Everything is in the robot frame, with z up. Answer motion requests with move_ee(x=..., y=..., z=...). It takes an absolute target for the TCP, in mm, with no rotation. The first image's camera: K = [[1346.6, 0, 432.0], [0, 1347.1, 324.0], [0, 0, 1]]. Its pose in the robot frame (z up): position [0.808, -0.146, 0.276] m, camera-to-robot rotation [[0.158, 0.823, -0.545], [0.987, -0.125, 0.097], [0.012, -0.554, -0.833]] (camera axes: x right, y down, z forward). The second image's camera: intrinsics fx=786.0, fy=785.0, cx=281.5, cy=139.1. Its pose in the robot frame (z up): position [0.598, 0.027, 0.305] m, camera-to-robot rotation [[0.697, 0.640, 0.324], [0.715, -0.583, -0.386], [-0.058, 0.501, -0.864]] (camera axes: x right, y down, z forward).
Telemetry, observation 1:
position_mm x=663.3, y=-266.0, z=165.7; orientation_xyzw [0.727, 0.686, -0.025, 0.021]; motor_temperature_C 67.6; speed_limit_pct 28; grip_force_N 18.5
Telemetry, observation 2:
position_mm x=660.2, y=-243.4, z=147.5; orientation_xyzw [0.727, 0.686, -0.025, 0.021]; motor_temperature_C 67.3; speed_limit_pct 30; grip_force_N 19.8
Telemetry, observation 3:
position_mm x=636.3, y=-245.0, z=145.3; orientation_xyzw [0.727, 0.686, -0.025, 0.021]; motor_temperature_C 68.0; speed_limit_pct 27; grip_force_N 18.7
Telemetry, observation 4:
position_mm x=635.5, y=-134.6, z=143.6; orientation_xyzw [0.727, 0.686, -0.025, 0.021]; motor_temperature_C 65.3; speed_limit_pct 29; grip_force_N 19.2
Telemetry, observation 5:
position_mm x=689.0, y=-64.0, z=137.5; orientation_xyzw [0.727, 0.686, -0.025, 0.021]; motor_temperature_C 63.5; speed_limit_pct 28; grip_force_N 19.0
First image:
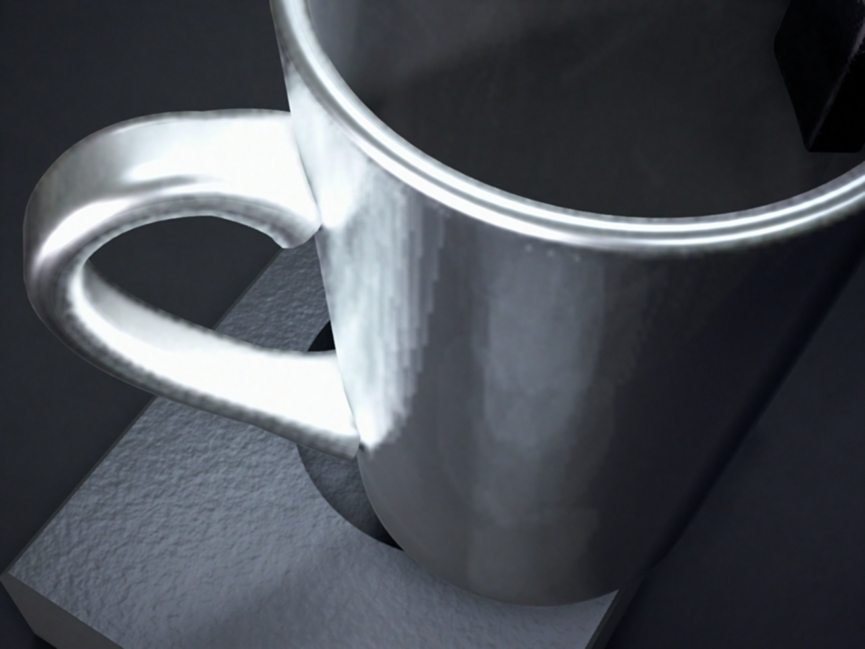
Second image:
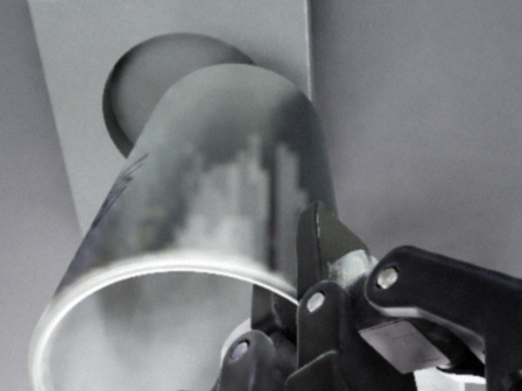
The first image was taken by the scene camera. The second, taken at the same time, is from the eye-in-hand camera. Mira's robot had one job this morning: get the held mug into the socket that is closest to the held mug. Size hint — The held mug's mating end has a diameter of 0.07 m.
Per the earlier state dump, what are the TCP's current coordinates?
x=689.0, y=-64.0, z=137.5

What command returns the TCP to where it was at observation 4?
move_ee(x=635.5, y=-134.6, z=143.6)
